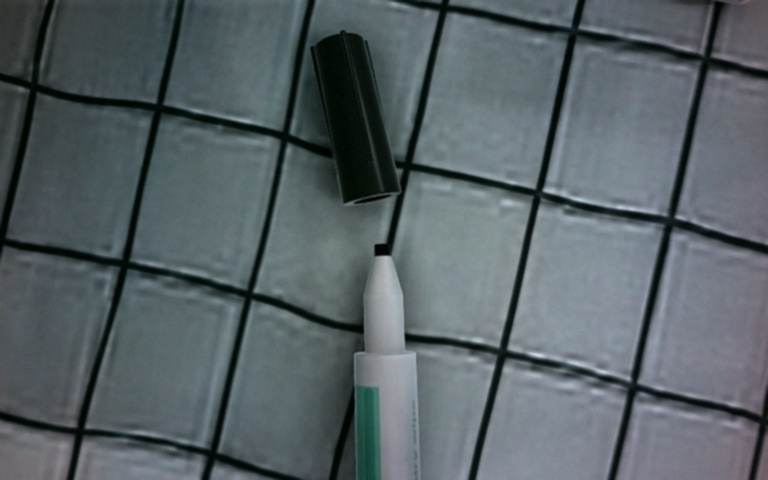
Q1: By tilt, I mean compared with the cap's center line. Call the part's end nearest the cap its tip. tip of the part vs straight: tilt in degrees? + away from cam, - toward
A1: +8°
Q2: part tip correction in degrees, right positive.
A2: -10
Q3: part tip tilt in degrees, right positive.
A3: 10
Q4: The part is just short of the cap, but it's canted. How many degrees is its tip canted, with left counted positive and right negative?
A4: -10°
